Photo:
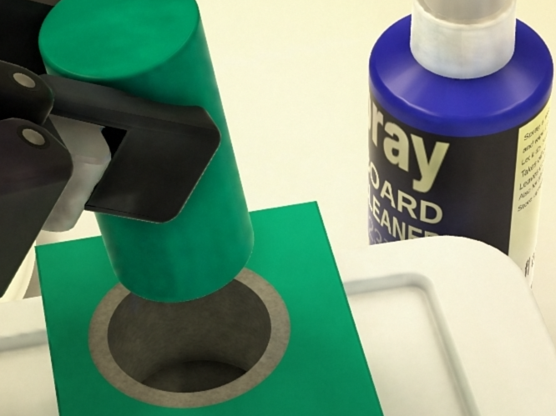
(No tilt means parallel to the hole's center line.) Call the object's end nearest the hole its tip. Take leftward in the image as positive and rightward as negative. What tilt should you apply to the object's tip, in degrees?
7°
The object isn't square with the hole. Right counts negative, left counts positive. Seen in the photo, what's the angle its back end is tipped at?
7°
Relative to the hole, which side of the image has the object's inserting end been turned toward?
Right
